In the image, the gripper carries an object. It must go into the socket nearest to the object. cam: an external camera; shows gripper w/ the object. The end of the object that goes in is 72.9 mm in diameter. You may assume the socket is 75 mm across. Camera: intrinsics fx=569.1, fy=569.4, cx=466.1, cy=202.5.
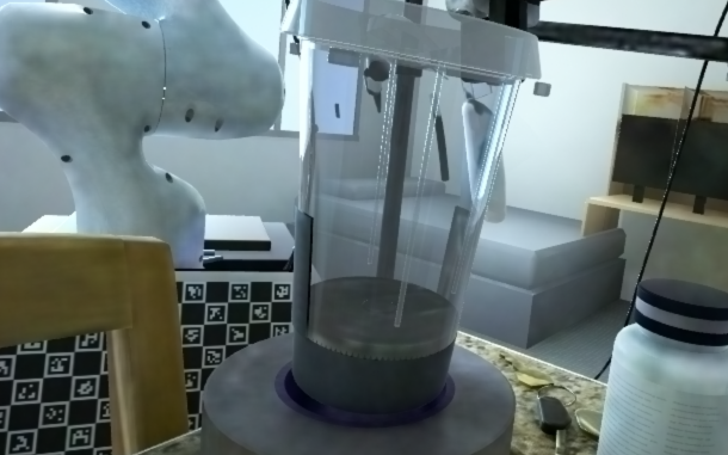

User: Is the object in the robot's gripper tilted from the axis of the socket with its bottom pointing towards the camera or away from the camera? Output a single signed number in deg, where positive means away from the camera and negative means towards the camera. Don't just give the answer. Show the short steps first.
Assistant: If it were straight, the object would be seen about 65° from end-on
It's seen about 60° from end-on
Its rear end leans 65 - 60 = 5° towards the camera, so its bottom points away from the camera
Answer: +5

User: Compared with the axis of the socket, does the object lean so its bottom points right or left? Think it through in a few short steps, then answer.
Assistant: Bottom at [370, 370]
50 mm back along its center line: [384, 270]
If it were straight, that would be at [380, 266]
The difference has a component of 4.4 px right
At about 2.25 px/mm, that's 4.4 / 2.25 = 2.0 mm
Its rear end leans asin(2.0 / 50) = 2° that way, so its bottom points left
Answer: left
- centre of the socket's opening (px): [367, 380]
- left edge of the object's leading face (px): [292, 364]
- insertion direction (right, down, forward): [-0.11, 0.98, 0.14]
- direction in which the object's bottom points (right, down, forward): [-0.16, 0.96, 0.22]
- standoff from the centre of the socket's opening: 6.2 mm
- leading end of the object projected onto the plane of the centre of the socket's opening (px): [369, 383]
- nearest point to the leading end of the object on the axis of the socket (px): [368, 368]
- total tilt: 6°
